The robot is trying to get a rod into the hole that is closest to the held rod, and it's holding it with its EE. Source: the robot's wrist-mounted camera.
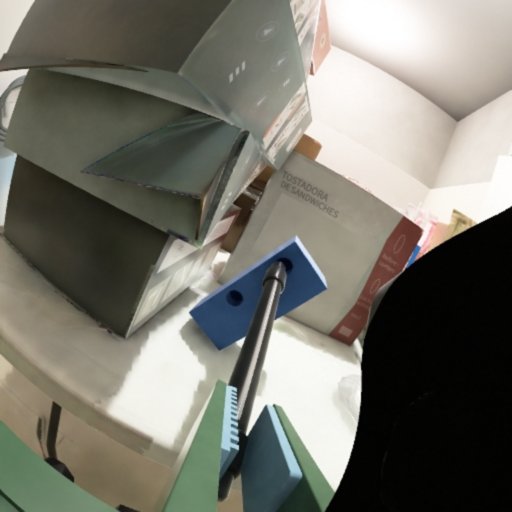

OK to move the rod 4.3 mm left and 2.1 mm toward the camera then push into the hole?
No. That move goes the wrong way. Swing the rod's rear end 7° toward the camera, pivoting on its leading end. Move the rod 4.3 mm right and 2.1 mm toward the camera. Then push it straight in.

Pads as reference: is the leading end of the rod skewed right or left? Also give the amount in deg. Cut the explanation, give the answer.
0°

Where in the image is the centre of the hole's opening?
(283, 266)

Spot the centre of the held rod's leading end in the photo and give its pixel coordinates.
(278, 267)

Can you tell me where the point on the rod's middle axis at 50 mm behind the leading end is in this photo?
(271, 292)

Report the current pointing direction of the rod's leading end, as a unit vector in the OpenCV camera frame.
[0.18, -0.34, 0.92]

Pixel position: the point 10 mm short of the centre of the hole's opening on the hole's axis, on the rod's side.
(282, 269)

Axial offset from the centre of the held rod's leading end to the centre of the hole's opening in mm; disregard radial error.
Unclear from this far: roughly 0 to 8 mm. A closer look would settle it.

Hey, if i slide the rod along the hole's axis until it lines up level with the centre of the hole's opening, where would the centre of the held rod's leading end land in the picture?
(278, 267)

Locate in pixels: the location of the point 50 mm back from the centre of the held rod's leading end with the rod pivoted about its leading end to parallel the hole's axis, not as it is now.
(271, 285)
